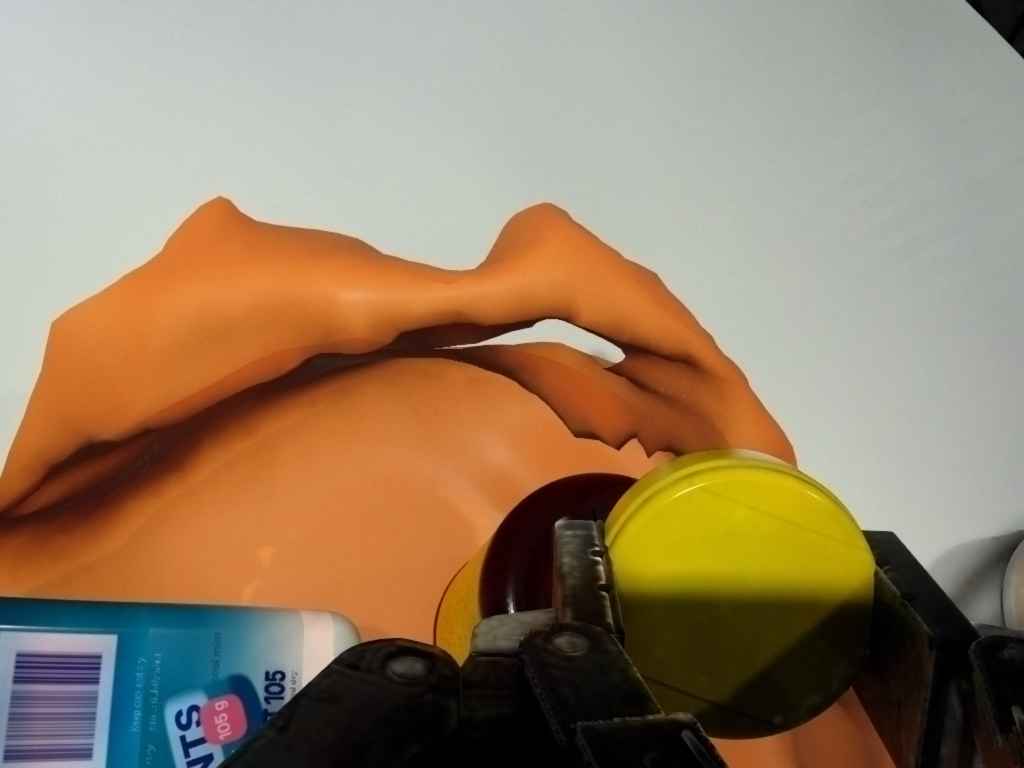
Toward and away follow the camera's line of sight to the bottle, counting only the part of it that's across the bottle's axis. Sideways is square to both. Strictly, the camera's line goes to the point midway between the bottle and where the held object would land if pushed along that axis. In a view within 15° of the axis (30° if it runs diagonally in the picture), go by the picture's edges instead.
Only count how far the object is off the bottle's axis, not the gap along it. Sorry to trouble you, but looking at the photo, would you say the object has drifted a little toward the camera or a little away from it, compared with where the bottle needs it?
away

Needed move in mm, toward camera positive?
3.2 mm

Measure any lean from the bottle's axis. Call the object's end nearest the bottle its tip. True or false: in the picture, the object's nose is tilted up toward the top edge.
True

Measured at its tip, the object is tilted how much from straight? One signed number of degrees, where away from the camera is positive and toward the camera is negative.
+23°

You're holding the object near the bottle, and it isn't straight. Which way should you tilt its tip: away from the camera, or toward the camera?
toward

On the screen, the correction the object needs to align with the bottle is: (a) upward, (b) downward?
(a) upward

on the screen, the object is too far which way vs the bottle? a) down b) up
a
